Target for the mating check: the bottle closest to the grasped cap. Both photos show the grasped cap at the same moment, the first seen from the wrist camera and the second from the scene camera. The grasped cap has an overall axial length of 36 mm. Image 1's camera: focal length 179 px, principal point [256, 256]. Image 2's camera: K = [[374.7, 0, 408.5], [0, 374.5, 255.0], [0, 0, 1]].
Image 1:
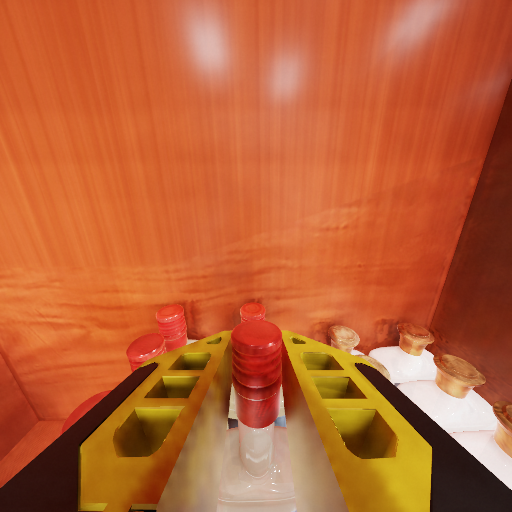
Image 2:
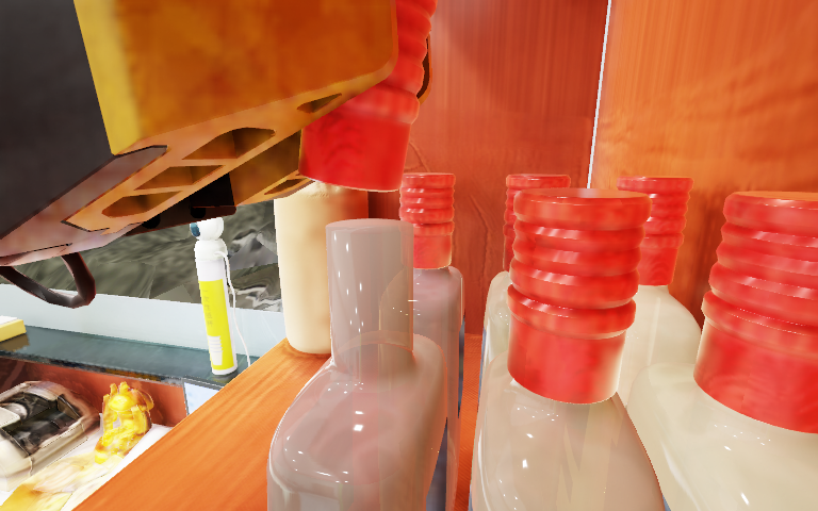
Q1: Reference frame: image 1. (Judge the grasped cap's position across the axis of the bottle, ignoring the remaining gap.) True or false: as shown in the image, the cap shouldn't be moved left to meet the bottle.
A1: False
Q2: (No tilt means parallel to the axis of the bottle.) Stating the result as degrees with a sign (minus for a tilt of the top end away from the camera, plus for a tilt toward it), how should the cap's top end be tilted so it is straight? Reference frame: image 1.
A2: +11°
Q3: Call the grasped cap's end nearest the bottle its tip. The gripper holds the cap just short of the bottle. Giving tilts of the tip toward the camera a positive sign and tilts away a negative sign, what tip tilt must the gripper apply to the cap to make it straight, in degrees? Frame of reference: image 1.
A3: -11°
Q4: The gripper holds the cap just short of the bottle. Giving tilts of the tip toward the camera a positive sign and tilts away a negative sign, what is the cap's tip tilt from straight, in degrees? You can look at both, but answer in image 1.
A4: +11°
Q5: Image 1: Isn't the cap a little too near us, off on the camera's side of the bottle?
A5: Yes
